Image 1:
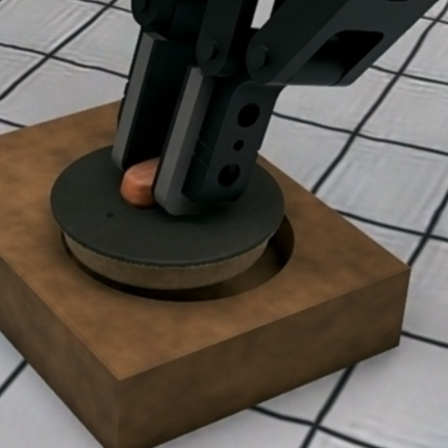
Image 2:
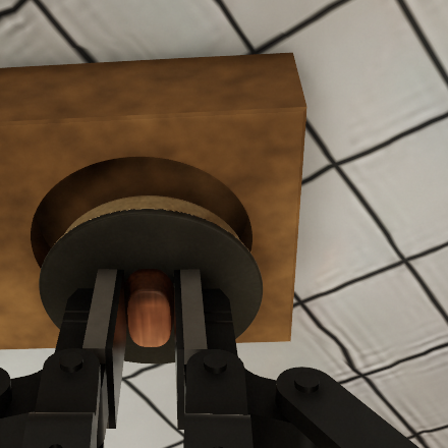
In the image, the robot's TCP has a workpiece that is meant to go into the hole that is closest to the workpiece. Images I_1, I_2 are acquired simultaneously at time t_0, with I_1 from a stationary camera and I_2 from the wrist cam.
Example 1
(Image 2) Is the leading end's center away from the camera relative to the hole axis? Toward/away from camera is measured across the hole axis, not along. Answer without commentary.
Yes
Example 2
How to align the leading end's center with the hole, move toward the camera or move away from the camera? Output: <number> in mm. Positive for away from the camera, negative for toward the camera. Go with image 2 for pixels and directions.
-5.2
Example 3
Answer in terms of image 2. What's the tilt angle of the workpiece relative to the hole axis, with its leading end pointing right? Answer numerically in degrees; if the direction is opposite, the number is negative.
1
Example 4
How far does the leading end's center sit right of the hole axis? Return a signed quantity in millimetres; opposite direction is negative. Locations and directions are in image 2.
2.9
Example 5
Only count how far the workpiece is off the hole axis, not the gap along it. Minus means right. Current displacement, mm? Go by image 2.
-2.9 mm
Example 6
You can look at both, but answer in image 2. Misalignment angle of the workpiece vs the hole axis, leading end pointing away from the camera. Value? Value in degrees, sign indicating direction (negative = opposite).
0
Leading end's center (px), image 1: (165, 232)
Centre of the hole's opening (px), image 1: (177, 231)
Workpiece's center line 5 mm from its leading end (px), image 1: (166, 216)
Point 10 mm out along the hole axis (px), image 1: (178, 200)
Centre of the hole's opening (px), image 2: (141, 243)
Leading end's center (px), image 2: (151, 264)
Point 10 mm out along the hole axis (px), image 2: (140, 269)
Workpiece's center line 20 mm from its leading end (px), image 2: (149, 320)
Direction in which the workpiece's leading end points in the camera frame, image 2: [0.05, -0.62, 0.78]
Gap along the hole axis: 3.1 mm
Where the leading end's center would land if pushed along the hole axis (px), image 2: (151, 256)
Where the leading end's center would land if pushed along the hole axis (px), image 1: (165, 242)
